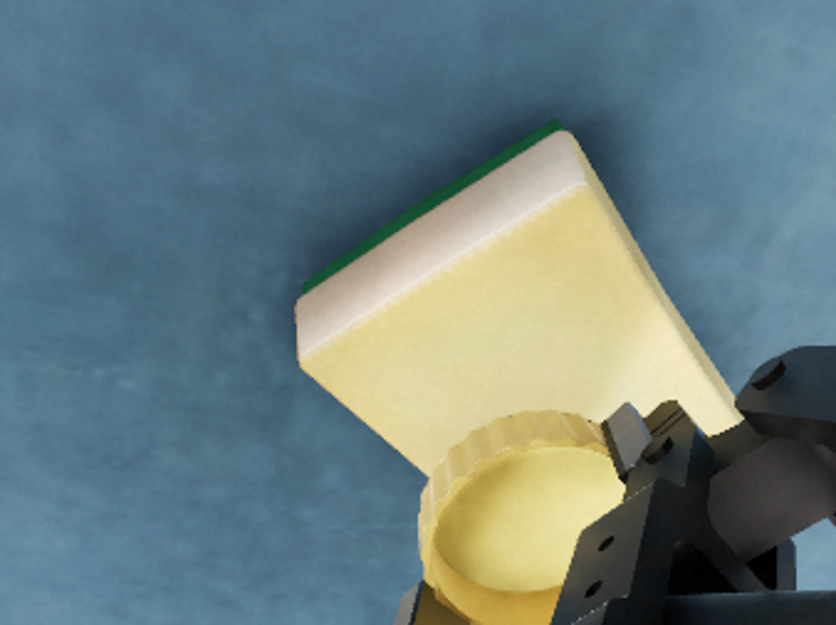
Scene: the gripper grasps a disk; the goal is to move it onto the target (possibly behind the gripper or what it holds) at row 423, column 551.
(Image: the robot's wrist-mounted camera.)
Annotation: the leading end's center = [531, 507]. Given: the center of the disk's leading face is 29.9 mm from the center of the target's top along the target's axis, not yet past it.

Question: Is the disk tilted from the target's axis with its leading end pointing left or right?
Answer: left
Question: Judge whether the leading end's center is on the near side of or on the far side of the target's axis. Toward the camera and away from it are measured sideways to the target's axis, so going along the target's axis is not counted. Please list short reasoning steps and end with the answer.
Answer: Leading end at [531, 507], target at [551, 423]
Gap along the axis ≈ 29.9 mm
Pushed straight on, it lands at [507, 403]
Its miss has a component of 29.8 px to the near side
Scale that way ≈ 3.09 px/mm
Offset = 29.8 / 3.09 = 9.6 mm
Answer: near side
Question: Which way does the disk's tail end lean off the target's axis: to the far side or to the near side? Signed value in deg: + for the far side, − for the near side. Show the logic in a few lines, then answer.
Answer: Leading end at [531, 507]
10 mm back along its center line: [541, 535]
If it were straight, that would be at [540, 547]
The difference has a component of 9.0 px to the near side
At about 2.99 px/mm, that's 9.0 / 2.99 = 3.0 mm
Its tail end leans asin(3.0 / 10) = 17° that way, so its leading end points to the far side
Answer: -17
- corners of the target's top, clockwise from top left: [279, 372], [584, 178], [764, 461], [532, 575]
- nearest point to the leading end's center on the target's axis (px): [578, 525]
